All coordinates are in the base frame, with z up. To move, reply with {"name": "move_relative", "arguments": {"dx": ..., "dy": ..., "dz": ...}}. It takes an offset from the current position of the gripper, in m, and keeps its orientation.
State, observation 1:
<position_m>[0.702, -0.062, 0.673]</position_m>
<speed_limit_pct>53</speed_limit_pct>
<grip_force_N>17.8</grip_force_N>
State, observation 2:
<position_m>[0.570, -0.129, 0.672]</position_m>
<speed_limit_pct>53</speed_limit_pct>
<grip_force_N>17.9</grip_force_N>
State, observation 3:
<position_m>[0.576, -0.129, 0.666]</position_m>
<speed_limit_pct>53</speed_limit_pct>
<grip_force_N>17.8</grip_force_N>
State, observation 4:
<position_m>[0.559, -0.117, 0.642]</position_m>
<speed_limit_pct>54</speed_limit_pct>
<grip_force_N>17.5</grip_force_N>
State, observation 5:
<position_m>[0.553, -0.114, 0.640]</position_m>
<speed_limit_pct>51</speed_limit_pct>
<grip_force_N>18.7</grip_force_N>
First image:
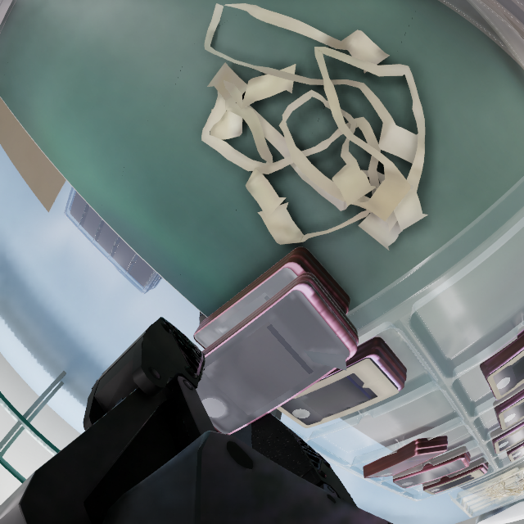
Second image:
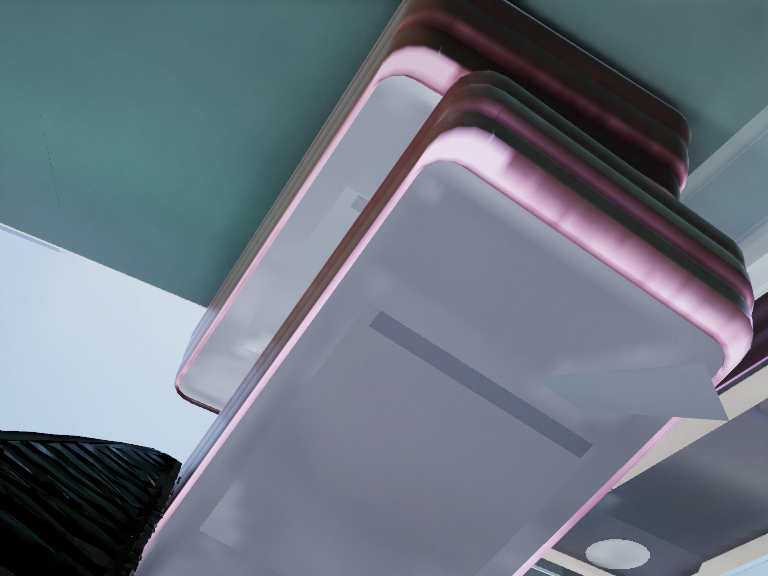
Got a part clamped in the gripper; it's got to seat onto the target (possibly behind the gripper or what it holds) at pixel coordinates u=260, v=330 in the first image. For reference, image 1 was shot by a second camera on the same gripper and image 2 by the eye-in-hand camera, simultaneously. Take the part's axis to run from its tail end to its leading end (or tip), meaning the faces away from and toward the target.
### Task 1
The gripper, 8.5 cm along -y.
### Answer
{"name": "move_relative", "arguments": {"dx": 0.000, "dy": -0.085, "dz": 0.000}}
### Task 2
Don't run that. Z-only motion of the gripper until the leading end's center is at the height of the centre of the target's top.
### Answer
{"name": "move_relative", "arguments": {"dx": 0.000, "dy": 0.000, "dz": -0.021}}
